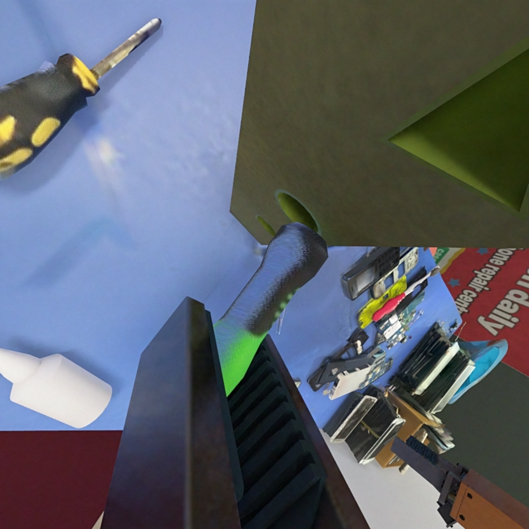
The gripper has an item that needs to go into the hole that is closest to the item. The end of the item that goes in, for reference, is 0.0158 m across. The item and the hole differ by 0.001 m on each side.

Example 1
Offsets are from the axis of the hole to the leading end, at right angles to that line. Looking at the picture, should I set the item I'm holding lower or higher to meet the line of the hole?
higher

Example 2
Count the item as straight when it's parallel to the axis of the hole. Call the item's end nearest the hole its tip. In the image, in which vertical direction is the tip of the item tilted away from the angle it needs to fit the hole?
Up

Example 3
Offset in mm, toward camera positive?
7.7 mm

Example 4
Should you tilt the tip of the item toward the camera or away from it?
away

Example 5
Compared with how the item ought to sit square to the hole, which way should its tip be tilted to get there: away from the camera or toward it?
Away from the camera
